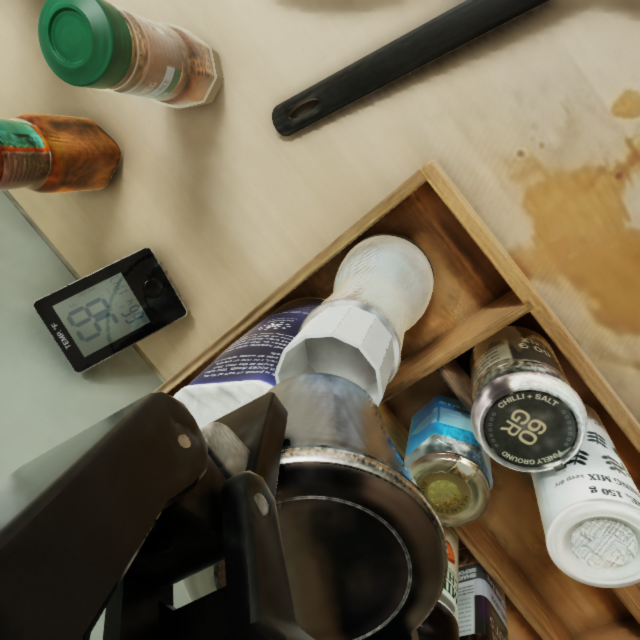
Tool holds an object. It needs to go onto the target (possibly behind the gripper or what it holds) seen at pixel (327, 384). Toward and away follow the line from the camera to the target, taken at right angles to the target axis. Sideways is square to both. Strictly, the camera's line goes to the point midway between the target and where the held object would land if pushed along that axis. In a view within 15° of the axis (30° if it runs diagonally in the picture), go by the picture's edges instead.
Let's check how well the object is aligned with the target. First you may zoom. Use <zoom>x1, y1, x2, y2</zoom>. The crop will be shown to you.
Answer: <zoom>110, 230, 500, 620</zoom>
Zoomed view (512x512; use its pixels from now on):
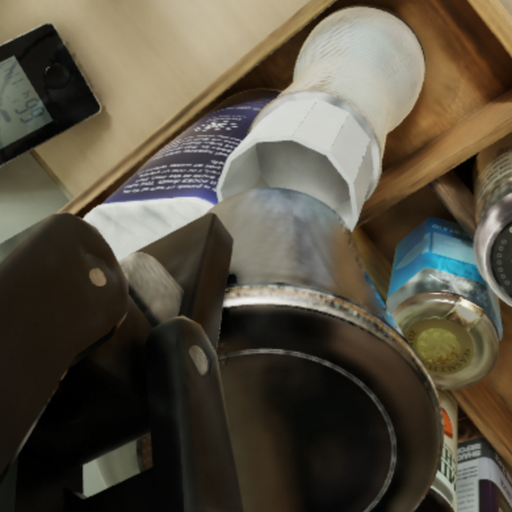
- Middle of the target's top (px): [285, 203]
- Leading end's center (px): [271, 266]
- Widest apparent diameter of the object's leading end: 175 px
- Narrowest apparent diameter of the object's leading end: 151 px
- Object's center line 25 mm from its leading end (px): [270, 325]
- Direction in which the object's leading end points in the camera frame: [0.01, -0.33, 0.94]
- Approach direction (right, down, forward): [0.26, -0.31, 0.91]
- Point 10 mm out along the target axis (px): [276, 219]
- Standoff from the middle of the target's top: 13.8 mm
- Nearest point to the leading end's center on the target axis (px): [272, 226]
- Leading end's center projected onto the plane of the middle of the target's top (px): [284, 241]
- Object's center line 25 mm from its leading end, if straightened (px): [243, 322]

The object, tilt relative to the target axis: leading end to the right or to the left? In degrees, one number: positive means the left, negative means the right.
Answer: 13

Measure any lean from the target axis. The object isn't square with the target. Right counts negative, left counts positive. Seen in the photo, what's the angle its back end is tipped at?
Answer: -13°

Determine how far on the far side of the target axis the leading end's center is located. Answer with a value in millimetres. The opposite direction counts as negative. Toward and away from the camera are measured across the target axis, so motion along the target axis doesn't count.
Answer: 11.2

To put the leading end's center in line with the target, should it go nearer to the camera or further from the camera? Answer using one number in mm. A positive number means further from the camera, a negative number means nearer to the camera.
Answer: -11.2
